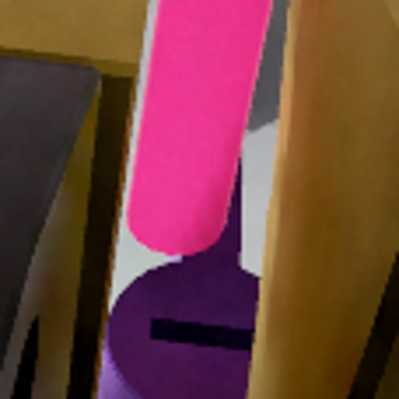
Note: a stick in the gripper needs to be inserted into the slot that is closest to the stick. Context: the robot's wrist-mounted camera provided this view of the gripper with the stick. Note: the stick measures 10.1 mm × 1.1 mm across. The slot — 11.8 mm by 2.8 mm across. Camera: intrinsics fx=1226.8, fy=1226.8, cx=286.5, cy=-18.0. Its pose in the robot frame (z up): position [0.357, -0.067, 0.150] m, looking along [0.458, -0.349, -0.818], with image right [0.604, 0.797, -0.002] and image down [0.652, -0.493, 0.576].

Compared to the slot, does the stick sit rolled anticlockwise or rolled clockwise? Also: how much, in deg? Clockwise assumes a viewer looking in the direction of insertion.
clockwise, 0.3°

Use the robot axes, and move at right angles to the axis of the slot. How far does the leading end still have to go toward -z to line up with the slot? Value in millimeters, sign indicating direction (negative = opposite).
-4.5

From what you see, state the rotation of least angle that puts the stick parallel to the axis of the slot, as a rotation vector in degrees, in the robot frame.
[1, 1, 0]

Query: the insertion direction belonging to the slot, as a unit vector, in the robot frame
[0.67, -0.74, 0.00]

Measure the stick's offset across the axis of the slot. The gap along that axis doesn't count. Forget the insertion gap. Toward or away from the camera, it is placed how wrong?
Too far away from the camera

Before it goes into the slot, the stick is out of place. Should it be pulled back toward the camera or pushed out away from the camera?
Pulled back

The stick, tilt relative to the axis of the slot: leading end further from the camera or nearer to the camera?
nearer

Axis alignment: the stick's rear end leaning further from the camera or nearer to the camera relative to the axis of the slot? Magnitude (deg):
further, 1.7°

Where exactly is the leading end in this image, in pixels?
(169, 251)

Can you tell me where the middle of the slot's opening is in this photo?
(206, 335)

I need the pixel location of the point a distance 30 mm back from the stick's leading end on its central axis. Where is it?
(212, 18)

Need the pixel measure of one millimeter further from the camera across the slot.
7.7

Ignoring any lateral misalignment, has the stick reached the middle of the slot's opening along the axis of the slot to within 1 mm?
no

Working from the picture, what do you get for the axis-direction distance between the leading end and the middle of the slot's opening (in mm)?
6.9 mm

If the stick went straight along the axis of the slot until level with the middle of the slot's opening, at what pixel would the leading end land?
(161, 295)

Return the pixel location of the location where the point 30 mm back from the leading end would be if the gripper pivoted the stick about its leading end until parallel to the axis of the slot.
(213, 24)
